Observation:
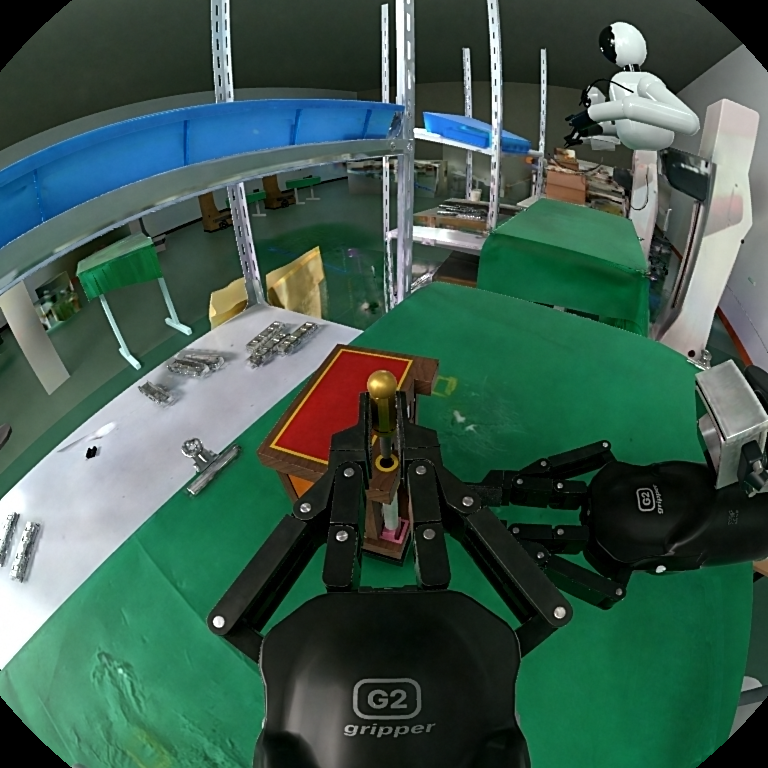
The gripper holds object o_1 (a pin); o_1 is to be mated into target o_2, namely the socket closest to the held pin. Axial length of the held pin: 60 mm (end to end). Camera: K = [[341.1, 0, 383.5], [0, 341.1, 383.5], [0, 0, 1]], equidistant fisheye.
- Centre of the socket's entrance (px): (386, 462)
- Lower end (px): (386, 456)
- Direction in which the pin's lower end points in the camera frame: [0.04, 0.78, 0.63]
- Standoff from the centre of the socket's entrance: 1 mm
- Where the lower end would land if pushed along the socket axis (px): (386, 457)

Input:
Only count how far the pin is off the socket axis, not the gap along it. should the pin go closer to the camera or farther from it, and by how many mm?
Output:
closer to the camera, 3 mm

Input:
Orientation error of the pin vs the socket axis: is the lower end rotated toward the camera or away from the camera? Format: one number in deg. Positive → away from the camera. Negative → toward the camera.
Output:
-1

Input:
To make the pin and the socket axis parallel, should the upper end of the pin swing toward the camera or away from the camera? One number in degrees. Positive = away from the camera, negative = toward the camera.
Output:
-1
